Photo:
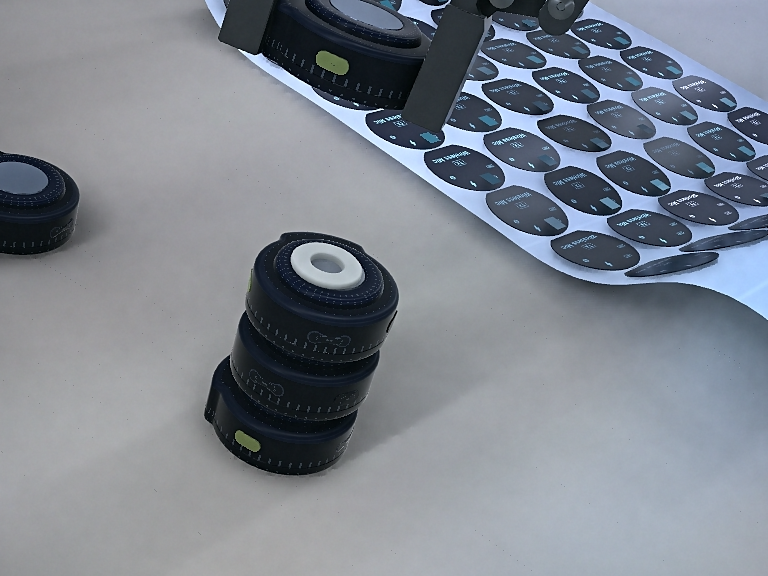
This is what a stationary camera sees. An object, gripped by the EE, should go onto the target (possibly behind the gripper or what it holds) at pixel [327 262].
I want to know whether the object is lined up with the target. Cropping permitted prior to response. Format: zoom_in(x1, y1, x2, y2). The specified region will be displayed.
zoom_in(70, 0, 480, 410)
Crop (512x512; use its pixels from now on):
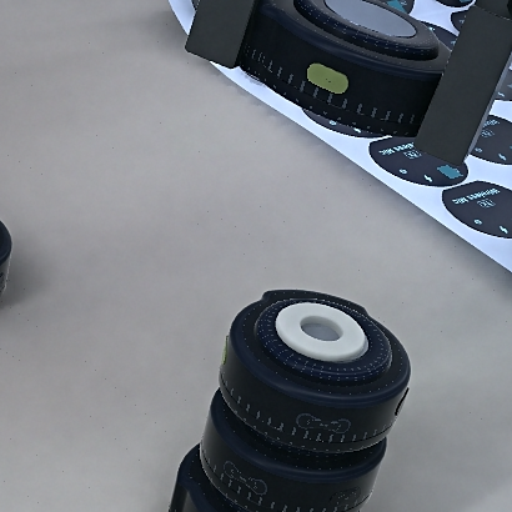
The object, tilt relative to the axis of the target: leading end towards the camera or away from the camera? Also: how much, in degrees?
towards, 7.1 degrees
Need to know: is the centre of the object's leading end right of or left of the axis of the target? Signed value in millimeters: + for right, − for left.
-7
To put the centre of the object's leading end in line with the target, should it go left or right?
right
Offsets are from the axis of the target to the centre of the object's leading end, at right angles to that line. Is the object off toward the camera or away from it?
away
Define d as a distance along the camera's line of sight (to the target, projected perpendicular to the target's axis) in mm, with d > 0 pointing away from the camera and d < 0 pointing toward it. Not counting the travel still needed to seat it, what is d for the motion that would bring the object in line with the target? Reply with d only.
-5
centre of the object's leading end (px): (337, 90)
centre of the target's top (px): (321, 327)
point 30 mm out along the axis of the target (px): (370, 159)
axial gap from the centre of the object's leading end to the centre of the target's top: 37 mm
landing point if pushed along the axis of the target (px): (280, 297)
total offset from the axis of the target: 9 mm
